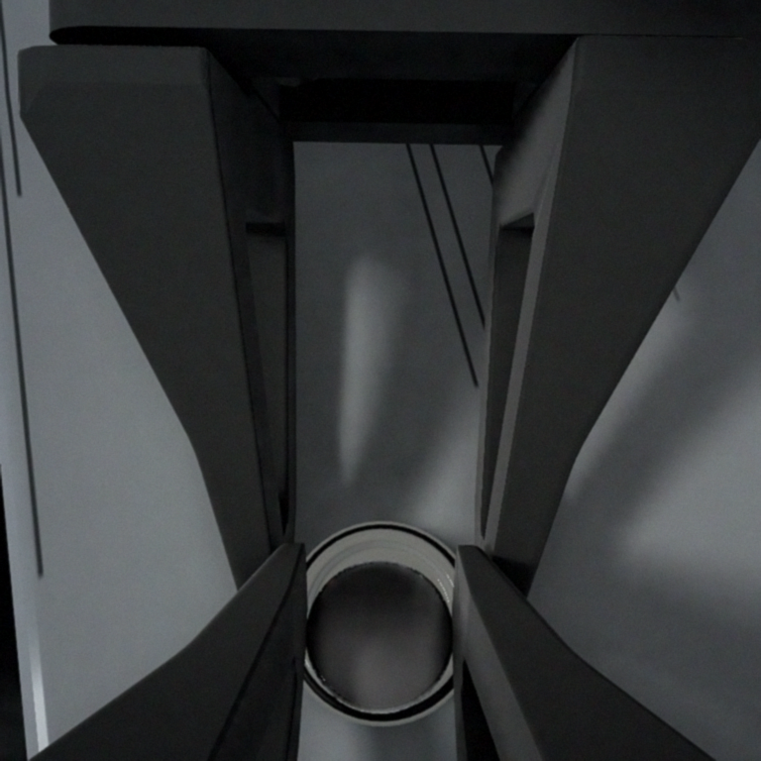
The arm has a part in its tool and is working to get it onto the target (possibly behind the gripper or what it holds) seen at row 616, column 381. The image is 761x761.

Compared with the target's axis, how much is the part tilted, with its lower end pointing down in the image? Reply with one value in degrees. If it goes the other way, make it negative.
+5
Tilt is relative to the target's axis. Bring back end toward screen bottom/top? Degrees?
Toward screen bottom, 5°
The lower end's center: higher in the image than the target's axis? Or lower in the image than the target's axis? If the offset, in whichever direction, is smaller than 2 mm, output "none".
Lower
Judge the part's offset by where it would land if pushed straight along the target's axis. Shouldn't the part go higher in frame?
Yes
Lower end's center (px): (379, 636)
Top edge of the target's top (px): (381, 527)
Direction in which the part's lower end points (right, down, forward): [-0.01, 0.41, 0.91]
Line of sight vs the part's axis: 8 degrees
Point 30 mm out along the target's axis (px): (379, 598)
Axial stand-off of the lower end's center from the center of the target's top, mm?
Hard to tell from nearly end-on: about 0 to 9 mm. A look from the side would help.
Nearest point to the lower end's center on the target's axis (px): (381, 615)
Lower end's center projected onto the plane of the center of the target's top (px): (379, 637)
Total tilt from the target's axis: 5 degrees
